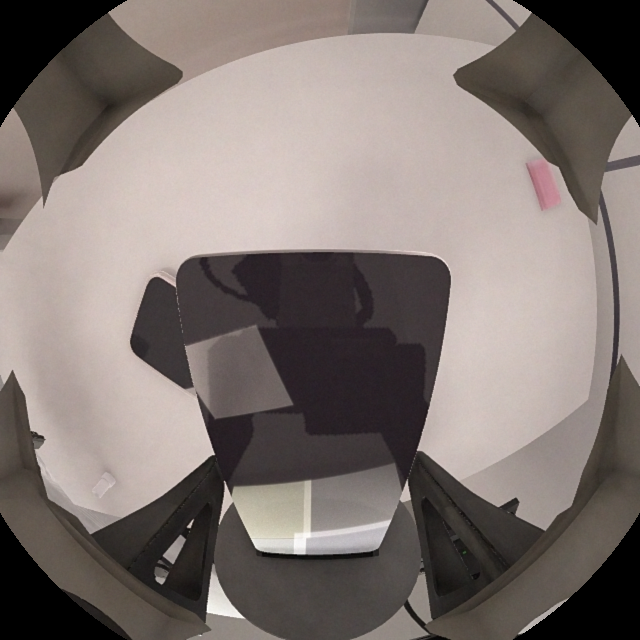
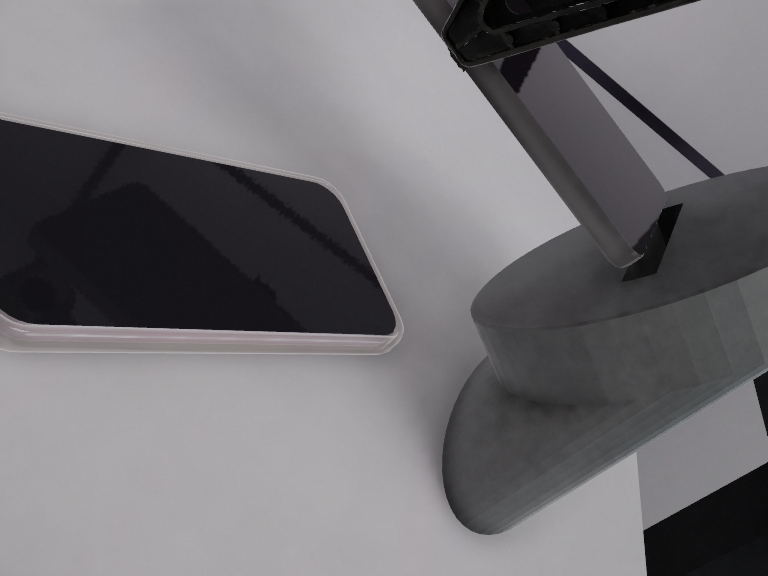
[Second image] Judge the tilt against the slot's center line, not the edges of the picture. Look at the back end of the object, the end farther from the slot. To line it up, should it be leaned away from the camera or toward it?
Toward it
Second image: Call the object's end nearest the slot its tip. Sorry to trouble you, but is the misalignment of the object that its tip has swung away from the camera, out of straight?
No
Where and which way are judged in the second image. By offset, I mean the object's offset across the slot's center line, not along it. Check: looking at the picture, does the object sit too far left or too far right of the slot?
Too far left
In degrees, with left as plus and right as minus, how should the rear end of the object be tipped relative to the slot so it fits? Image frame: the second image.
-16°
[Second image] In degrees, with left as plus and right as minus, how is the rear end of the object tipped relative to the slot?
+16°
